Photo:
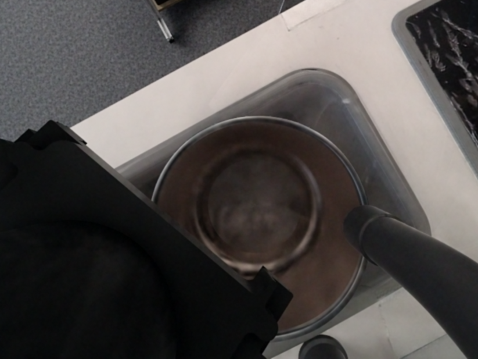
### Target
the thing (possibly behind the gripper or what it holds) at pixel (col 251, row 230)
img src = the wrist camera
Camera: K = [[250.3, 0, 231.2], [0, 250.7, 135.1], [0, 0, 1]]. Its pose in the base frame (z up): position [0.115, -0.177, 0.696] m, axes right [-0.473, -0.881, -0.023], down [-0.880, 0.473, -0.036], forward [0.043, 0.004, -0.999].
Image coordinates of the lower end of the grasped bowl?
(253,205)

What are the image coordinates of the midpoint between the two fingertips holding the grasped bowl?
(198,292)

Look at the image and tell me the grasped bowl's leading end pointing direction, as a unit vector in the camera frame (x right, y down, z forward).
[0.05, 0.05, 1.00]

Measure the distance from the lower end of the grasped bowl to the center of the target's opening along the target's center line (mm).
7.6

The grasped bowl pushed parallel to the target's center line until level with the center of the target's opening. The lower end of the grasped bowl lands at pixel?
(253,203)

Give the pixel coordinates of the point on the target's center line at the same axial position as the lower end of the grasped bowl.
(251,234)

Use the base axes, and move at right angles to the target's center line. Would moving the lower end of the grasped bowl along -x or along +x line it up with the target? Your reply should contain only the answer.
-x

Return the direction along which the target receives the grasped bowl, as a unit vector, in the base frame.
[0.00, 0.00, -1.00]

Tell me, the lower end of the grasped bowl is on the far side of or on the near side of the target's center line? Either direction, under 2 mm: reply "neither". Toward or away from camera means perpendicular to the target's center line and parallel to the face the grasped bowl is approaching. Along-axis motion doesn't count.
Near side

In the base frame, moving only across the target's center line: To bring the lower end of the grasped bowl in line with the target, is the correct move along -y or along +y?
+y

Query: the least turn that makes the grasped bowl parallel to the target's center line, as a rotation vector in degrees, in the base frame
[1, -1, 0]

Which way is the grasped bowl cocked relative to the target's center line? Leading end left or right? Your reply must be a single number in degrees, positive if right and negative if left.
+1.4
